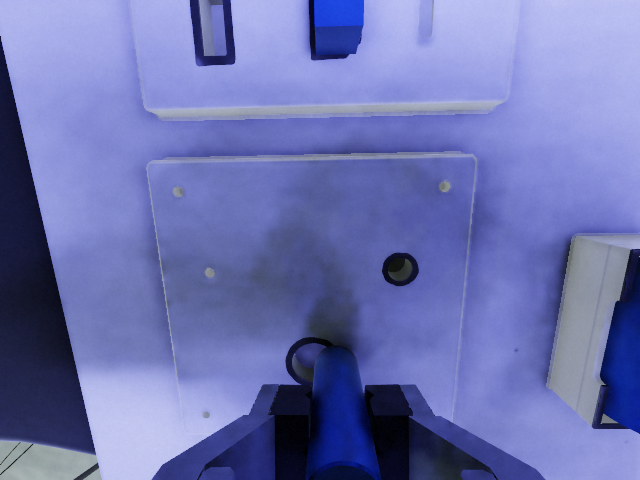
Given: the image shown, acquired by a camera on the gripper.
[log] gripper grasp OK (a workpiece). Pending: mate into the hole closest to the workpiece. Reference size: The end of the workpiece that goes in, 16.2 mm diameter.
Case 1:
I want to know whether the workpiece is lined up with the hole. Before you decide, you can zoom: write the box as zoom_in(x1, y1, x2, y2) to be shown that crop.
zoom_in(170, 260, 390, 480)
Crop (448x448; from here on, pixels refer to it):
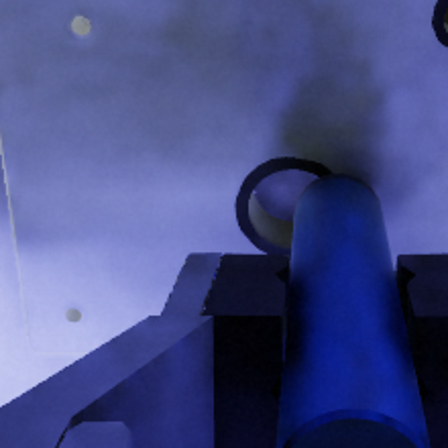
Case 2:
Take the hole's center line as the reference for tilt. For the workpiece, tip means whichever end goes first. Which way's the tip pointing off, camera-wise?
Away from the camera.
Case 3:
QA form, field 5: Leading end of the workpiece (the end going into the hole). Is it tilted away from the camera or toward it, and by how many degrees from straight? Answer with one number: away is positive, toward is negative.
6°
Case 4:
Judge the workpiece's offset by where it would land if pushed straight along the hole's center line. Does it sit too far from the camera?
No.
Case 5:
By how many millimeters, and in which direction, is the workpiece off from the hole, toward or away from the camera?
1.2 mm toward the camera
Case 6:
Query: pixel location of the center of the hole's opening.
(293, 210)
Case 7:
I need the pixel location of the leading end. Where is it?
(338, 214)
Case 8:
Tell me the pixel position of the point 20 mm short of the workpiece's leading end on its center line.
(342, 286)
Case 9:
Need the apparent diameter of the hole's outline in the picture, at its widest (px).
90
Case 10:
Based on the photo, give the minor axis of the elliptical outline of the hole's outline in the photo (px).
79
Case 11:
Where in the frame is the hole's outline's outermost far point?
(293, 249)
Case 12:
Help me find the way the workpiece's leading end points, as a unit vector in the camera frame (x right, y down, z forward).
[0.03, -0.10, 0.99]
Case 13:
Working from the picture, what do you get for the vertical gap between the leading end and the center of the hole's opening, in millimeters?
2.8
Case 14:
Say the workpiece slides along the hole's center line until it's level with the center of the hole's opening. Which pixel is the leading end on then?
(337, 204)
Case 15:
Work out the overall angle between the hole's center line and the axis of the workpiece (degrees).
6
